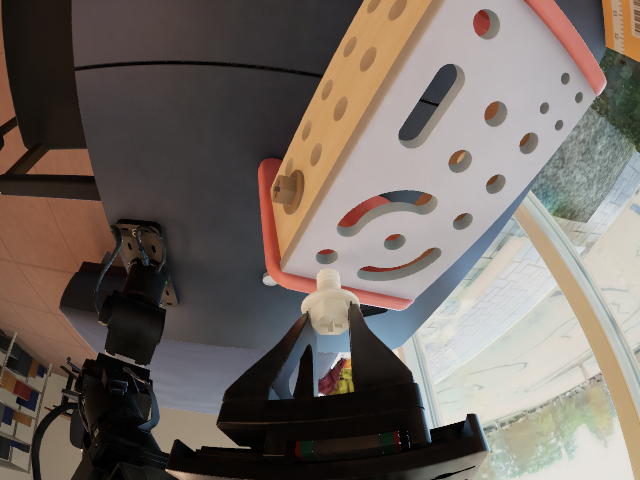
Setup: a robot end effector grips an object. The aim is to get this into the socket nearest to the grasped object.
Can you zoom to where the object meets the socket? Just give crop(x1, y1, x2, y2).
crop(270, 220, 400, 350)
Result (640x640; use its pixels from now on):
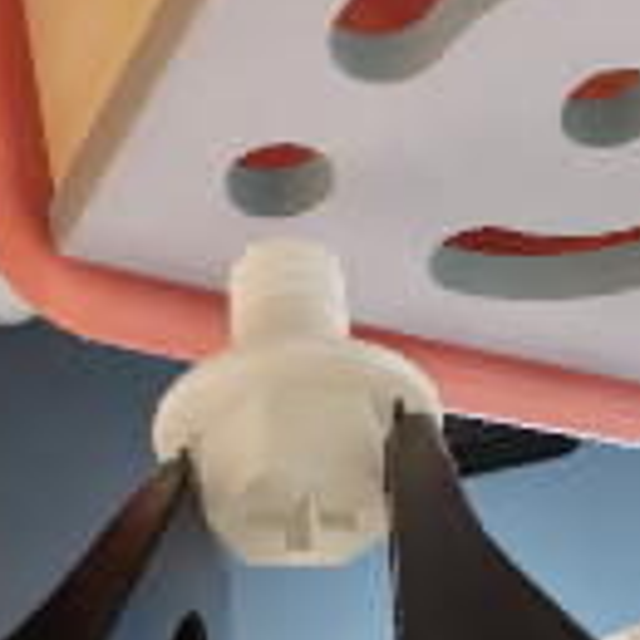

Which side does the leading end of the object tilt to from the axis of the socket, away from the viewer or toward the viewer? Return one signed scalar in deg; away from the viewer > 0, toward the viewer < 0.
5

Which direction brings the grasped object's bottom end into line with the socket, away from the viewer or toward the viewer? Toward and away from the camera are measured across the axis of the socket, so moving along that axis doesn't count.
away

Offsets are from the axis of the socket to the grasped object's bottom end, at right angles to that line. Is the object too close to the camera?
Yes.

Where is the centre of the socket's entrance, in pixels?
(279, 182)

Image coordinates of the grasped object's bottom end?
(287, 264)

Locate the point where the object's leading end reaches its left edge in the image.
(236, 269)

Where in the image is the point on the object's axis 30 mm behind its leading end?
(303, 458)

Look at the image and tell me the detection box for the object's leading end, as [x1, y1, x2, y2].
[236, 229, 337, 298]

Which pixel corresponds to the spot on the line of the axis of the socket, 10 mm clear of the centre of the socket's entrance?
(286, 238)

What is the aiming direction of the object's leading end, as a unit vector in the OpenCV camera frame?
[-0.04, -0.65, 0.76]

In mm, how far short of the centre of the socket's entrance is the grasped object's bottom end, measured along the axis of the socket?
18.2 mm

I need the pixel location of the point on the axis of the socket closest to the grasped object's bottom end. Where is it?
(292, 287)

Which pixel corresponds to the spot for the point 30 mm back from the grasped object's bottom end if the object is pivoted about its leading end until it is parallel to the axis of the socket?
(311, 469)

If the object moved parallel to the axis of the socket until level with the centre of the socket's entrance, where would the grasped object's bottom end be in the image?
(274, 158)
